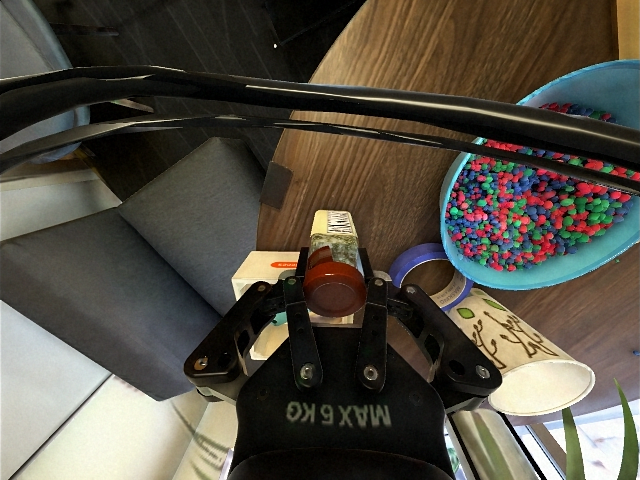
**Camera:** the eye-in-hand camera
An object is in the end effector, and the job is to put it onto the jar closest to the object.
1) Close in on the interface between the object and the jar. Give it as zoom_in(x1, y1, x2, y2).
zoom_in(300, 230, 400, 330)
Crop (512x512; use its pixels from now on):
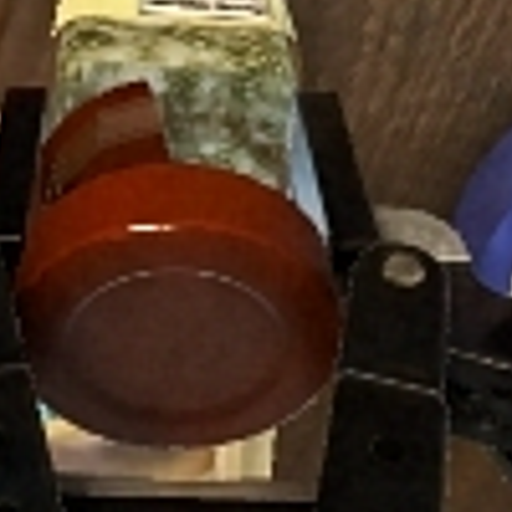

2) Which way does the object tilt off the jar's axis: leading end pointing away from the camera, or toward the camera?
Toward

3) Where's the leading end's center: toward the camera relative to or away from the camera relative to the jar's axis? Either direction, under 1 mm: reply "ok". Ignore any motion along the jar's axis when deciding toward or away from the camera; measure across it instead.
Away
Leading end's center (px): [172, 282]
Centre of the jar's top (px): [170, 237]
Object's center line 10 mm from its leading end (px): [174, 338]
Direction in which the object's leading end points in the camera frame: [0.04, -0.55, 0.83]
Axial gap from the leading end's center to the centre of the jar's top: 8.3 mm
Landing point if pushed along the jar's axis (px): [171, 247]
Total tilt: 7.9°
